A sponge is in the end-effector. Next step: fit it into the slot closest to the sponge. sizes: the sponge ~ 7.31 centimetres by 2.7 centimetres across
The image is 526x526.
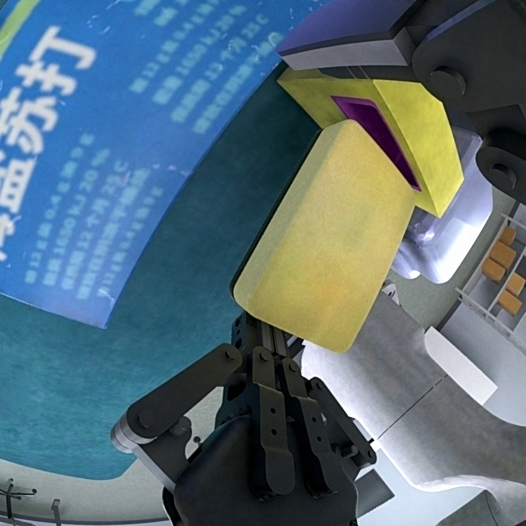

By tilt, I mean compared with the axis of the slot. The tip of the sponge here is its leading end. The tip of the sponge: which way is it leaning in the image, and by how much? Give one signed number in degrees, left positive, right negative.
9°
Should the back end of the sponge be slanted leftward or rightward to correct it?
It should be slanted leftward.
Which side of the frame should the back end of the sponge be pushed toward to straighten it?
Left
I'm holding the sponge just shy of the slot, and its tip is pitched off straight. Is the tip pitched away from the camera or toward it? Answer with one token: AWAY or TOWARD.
AWAY
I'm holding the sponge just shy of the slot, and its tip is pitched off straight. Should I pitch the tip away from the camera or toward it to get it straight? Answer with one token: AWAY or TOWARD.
TOWARD
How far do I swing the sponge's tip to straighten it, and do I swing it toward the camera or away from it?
14°, toward the camera
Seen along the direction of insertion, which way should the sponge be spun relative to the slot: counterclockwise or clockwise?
It should be spun clockwise.
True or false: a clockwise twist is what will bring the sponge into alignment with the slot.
True
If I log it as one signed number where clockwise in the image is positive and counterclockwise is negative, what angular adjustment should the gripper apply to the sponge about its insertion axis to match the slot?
15°
